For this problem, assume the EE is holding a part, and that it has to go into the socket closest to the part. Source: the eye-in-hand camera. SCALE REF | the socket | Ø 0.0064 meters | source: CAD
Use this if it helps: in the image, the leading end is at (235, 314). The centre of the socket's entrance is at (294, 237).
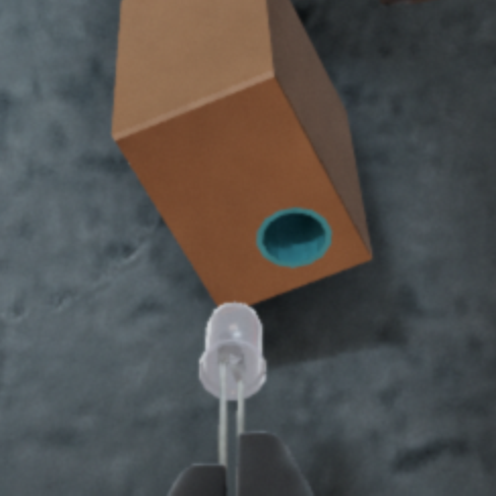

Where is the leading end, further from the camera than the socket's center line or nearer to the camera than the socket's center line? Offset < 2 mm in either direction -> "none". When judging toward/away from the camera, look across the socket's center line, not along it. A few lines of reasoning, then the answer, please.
Leading end at (235, 314), socket at (294, 237)
Gap along the axis ≈ 14.5 mm
Pushed straight in, it lands at (230, 213)
Its miss has a component of 29.1 px nearer to the camera
Scale that way ≈ 7.93 px/mm
Offset = 29.1 / 7.93 = 3.7 mm
Answer: Nearer
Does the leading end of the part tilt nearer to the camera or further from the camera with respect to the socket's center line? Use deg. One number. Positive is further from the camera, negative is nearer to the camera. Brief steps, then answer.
Leading end at (235, 314)
20 mm back along its center line: (227, 464)
If it were straight, that would be at (243, 491)
The difference has a component of 25.3 px nearer to the camera
At about 9.06 px/mm, that's 25.3 / 9.06 = 2.8 mm
Its tail end leans asin(2.8 / 20) = 8° that way, so its leading end points further from the camera
Answer: 8
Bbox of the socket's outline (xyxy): [262, 212, 325, 262]
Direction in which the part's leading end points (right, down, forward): [0.01, -0.38, 0.93]
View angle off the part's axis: 34°
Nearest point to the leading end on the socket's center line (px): (305, 339)
